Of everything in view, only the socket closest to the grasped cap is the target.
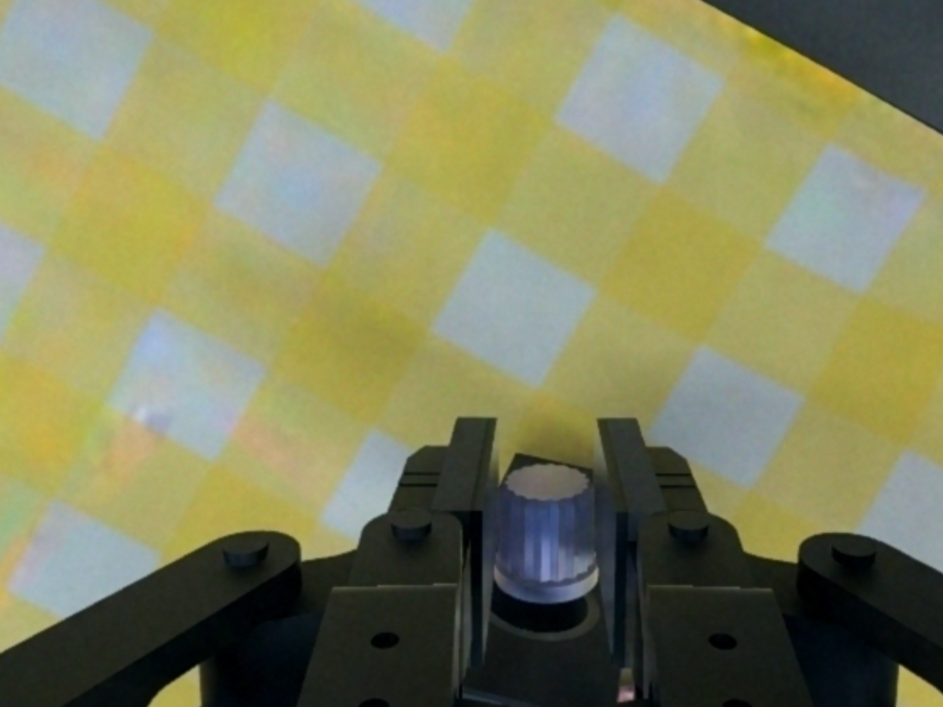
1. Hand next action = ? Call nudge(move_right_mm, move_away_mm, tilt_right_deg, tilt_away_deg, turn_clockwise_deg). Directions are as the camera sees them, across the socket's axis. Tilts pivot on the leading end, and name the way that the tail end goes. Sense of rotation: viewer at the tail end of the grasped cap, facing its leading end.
nudge(-0.9, 2.8, 9, 1, 0)
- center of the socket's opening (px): [535, 600]
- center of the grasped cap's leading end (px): [546, 574]
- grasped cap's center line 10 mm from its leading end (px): [546, 517]
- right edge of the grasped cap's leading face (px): [597, 576]
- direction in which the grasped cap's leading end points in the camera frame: [-0.01, 0.98, 0.18]
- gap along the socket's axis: 6.7 mm
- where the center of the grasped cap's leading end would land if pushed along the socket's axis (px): [539, 610]
